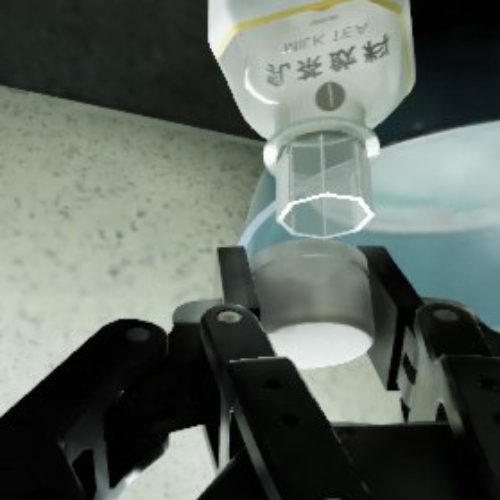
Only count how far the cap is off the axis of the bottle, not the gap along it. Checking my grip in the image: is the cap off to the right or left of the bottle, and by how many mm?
Left, 6 mm

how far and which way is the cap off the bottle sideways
6 mm left

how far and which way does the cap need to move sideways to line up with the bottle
6 mm right

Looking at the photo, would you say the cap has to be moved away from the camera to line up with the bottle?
Yes

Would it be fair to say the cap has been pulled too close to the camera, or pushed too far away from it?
pulled

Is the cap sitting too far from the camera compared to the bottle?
No

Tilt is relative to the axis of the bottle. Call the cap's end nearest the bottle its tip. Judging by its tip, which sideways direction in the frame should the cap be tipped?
Right

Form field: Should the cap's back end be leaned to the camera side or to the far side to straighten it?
The back end should be leaned 3° to the far side.

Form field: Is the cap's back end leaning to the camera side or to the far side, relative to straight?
The back end leans 3° to the camera side.
